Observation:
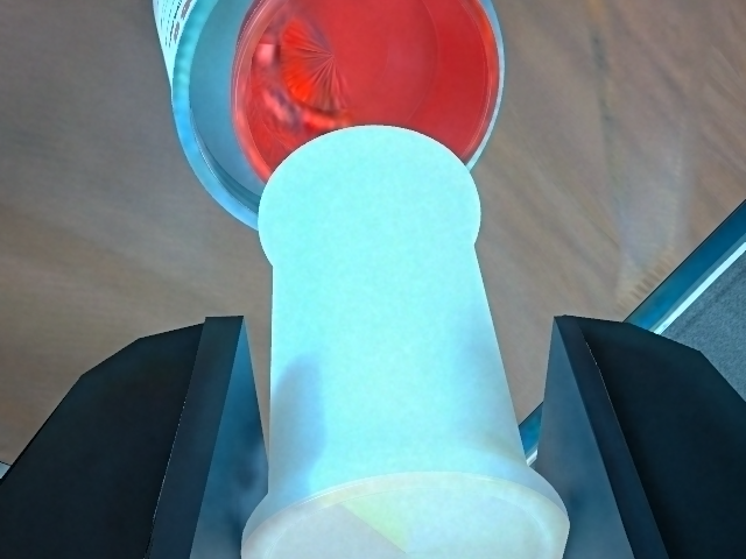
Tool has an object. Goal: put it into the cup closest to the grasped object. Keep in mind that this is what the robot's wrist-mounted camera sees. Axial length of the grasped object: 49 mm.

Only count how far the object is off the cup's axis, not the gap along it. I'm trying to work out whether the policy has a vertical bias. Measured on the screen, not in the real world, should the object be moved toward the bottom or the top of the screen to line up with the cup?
Top
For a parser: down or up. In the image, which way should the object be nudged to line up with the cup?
up
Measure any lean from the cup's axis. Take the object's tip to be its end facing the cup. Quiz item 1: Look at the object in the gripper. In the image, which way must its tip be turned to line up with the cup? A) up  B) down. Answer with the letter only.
B
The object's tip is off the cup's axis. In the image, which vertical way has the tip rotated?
Up
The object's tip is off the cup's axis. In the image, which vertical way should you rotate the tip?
Down
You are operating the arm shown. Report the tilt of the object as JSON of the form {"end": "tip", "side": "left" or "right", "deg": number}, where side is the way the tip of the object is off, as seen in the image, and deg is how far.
{"end": "tip", "side": "right", "deg": 12.1}
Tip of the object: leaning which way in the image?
Right
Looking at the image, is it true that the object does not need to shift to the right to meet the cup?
No
